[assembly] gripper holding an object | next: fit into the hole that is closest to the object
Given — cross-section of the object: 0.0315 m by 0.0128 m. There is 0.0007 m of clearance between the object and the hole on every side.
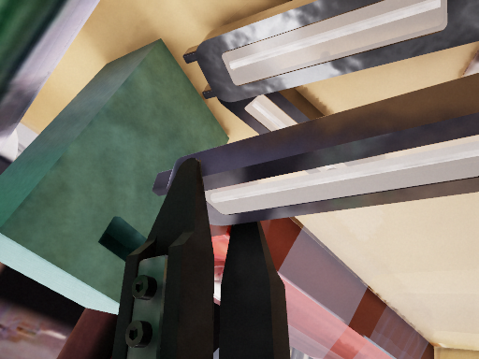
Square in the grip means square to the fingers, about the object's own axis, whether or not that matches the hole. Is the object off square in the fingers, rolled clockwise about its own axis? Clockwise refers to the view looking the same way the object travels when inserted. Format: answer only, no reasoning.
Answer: Yes

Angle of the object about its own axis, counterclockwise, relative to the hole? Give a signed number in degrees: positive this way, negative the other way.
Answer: 7

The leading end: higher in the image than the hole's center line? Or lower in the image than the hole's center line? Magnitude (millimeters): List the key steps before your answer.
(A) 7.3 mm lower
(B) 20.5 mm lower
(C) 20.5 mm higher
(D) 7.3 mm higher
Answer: Leading end at [174, 197], hole at [133, 247]
Gap along the axis ≈ 29.6 mm
Pushed straight in, it lands at [126, 201]
Its miss has a component of 46.1 px up in the image
Scale that way ≈ 2.25 px/mm
Offset = 46.1 / 2.25 = 20.5 mm
=> C

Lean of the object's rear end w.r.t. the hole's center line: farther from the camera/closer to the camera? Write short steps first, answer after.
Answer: If it were straight, the object would be seen about 45° from end-on
It's seen about 48° from end-on
Its rear end leans 48 - 45 = 3° farther from the camera, so its leading end points closer to the camera
=> Farther

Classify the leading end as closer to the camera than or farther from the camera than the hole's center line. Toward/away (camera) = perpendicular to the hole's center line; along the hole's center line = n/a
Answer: Closer

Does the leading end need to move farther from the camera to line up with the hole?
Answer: Yes

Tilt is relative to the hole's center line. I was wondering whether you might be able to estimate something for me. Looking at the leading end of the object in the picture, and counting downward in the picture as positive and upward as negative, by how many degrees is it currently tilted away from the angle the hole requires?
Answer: +6°

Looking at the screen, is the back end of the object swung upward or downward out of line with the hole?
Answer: upward
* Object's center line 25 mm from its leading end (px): [226, 187]
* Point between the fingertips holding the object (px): [222, 178]
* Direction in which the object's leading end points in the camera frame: [-0.84, 0.18, 0.50]
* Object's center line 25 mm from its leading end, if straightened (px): [225, 193]
